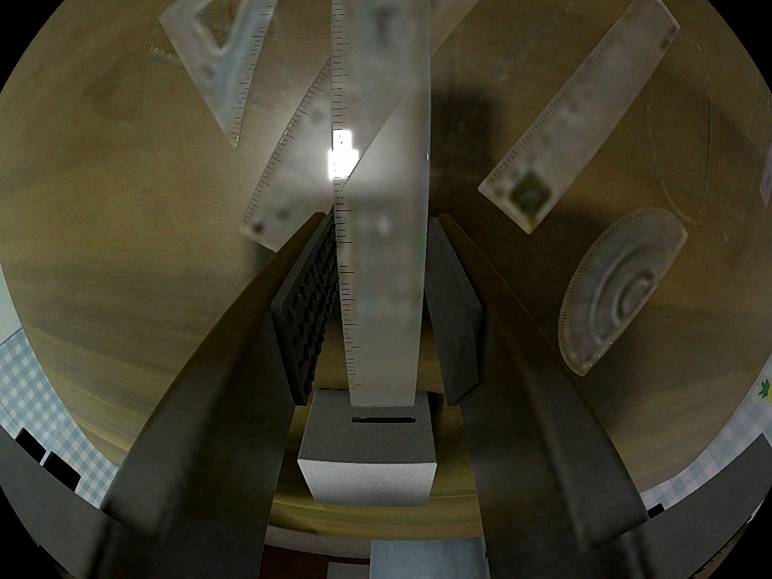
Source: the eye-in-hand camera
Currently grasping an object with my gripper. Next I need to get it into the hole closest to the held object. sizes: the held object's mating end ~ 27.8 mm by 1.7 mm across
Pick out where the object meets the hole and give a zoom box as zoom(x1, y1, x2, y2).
zoom(210, 130, 570, 490)
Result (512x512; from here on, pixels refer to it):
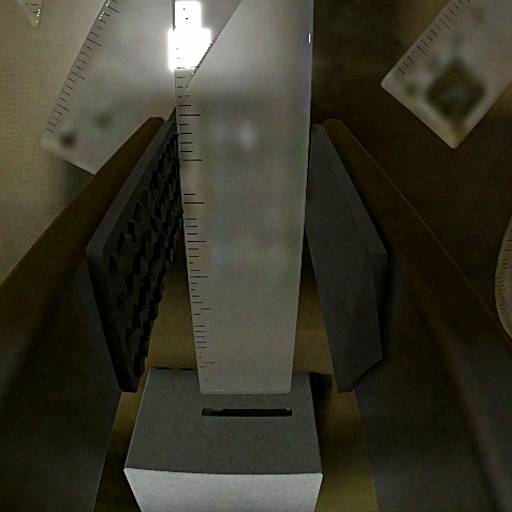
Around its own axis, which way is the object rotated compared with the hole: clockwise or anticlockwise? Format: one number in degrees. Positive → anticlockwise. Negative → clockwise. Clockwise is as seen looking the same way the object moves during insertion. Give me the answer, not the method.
0
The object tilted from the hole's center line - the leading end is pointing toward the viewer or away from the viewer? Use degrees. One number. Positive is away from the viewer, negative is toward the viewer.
2
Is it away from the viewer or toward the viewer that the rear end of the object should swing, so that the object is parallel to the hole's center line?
away
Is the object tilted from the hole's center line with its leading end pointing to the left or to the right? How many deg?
0°
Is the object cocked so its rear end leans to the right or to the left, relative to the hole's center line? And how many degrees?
0°
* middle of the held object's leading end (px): (244, 393)
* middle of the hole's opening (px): (247, 412)
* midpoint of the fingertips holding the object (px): (243, 173)
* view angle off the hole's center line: 39°
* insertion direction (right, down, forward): [0.00, 0.90, 0.43]
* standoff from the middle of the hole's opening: 9.8 mm
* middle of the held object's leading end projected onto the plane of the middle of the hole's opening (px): (245, 413)
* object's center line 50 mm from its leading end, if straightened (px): (242, 254)
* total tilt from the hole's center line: 2°
